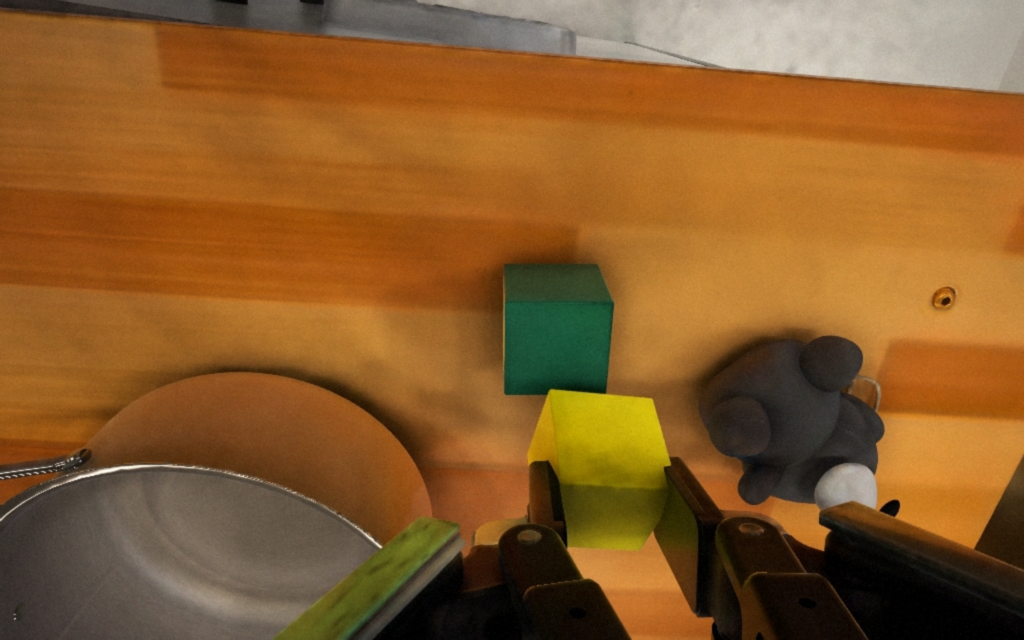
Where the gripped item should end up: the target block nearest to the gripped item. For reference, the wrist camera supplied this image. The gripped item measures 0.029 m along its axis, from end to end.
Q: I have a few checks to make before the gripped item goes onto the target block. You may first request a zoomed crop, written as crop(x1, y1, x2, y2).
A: crop(410, 220, 790, 600)
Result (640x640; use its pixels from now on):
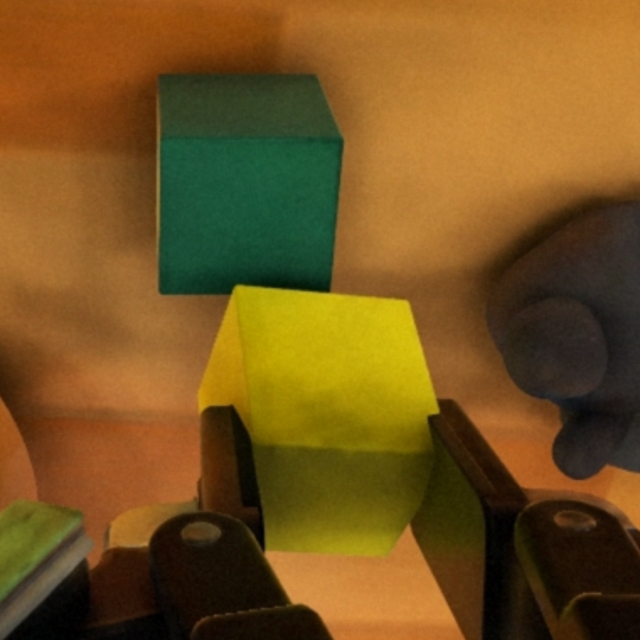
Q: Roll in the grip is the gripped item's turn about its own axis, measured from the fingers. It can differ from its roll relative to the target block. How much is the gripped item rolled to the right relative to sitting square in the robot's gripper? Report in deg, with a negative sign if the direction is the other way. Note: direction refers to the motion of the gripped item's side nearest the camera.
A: 10
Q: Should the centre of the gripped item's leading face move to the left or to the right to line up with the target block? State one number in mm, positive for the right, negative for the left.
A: -3.9
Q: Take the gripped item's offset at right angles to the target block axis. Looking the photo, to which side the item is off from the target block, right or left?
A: Right
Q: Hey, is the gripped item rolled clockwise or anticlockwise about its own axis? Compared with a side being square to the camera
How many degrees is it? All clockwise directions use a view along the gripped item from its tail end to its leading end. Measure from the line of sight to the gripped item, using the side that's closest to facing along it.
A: clockwise, 22 degrees
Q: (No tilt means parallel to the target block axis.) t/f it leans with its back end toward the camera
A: false
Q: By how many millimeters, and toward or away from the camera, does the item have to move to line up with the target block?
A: 22.5 mm toward the camera.
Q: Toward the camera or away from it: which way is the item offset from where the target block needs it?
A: Away
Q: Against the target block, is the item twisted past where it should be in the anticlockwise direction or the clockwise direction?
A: clockwise
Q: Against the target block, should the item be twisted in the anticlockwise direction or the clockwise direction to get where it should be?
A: anticlockwise
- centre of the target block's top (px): x=248, y=220
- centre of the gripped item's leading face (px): x=299, y=347
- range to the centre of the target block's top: 17.7 cm
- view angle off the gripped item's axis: 52 degrees
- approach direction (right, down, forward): [-0.03, -0.44, 0.90]
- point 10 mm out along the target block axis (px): x=254, y=251
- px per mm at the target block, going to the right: 6.1
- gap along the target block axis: 5.8 mm
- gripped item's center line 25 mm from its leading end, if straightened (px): x=321, y=447
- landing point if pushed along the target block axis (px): x=294, y=327
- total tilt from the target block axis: 16 degrees
